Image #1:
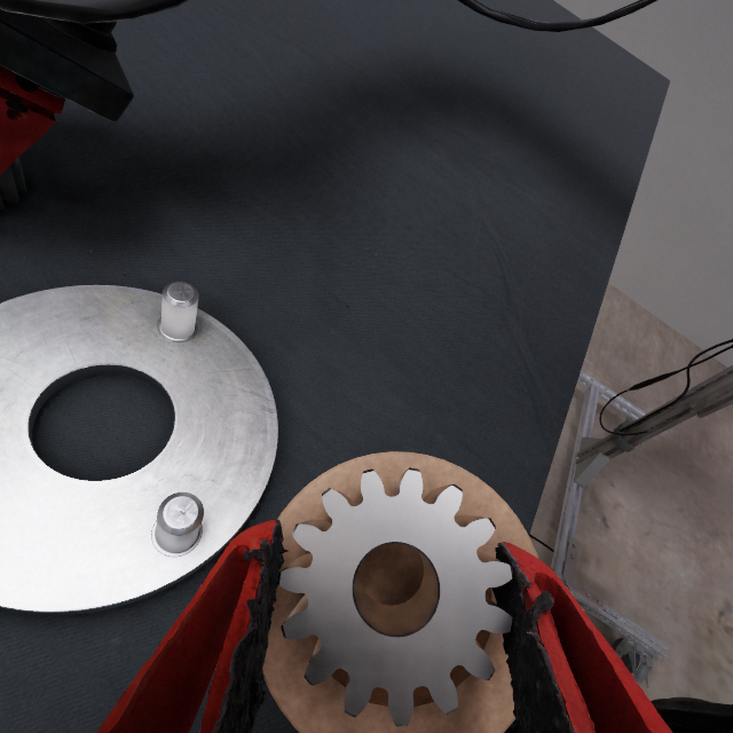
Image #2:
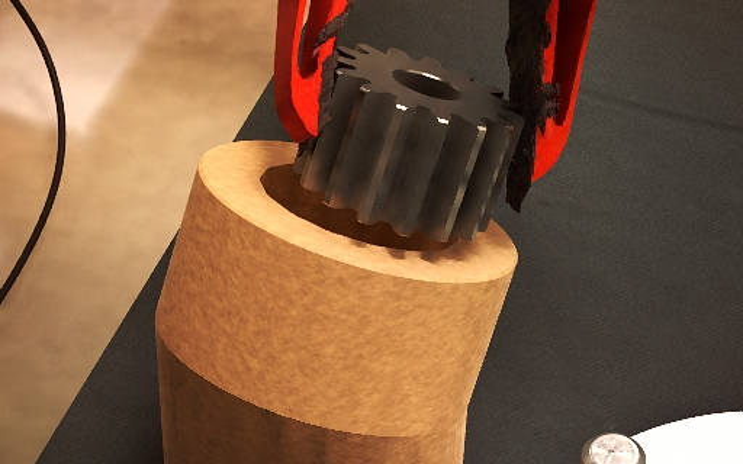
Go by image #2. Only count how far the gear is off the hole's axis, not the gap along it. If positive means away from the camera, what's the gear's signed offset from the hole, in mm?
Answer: -6.7 mm
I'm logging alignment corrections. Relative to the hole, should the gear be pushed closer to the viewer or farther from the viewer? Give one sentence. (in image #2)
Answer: It should be pushed farther from the viewer.
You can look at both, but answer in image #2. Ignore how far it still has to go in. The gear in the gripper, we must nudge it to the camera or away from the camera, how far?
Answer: Away from the camera, 6.7 mm.
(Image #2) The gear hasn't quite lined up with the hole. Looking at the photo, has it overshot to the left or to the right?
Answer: It has overshot to the right.
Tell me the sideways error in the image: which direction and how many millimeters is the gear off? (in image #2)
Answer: Right, 5.4 mm
